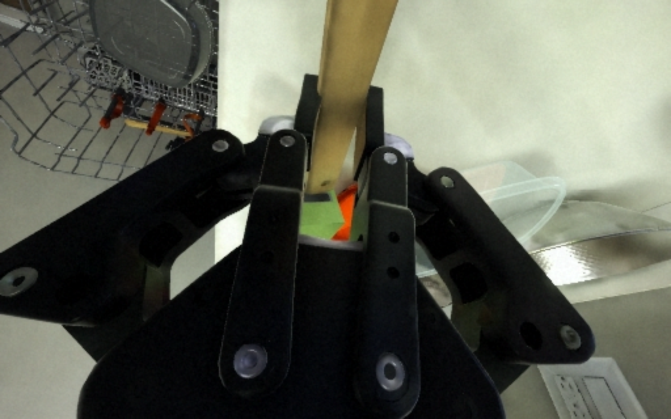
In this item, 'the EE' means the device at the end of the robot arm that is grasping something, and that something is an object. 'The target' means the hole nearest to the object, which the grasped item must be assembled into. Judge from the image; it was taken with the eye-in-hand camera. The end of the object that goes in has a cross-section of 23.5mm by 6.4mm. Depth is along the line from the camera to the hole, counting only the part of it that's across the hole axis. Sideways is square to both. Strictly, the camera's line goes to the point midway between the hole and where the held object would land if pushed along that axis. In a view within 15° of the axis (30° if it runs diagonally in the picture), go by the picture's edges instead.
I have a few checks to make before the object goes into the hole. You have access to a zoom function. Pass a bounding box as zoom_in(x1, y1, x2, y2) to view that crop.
zoom_in(260, 70, 400, 210)
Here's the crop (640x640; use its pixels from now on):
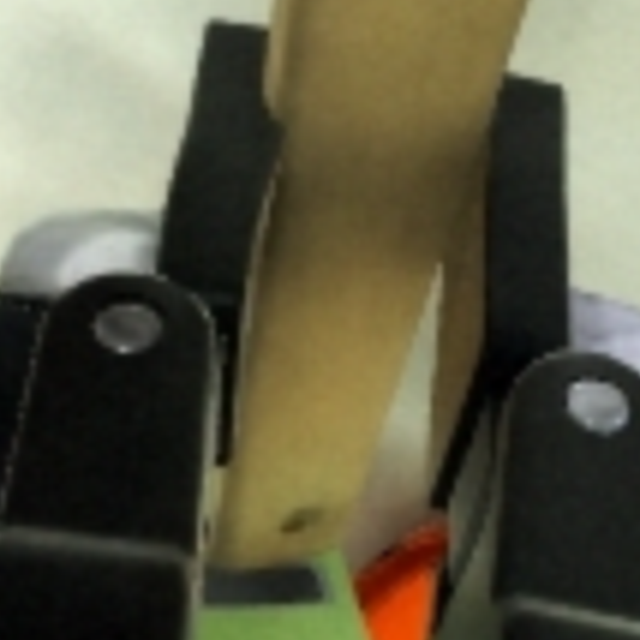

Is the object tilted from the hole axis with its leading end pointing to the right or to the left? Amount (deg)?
Right, 7°

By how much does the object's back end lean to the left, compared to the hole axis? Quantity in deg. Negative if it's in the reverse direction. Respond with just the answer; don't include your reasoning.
7
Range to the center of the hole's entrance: 19.2 cm
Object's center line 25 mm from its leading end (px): [287, 484]
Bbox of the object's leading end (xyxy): [213, 527, 331, 573]
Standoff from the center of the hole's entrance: 9.7 mm

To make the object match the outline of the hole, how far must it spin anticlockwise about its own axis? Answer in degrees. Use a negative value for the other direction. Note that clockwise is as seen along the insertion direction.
0
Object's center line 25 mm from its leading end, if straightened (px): [326, 457]
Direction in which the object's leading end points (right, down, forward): [-0.16, 0.32, 0.93]

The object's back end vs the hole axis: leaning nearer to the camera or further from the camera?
Nearer

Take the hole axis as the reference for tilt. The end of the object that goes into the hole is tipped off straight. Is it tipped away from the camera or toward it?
away
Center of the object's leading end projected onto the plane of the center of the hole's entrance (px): [254, 580]
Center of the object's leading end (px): [272, 550]
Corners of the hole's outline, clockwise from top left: [183, 567], [312, 564], [325, 602], [194, 607]
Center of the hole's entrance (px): [255, 585]
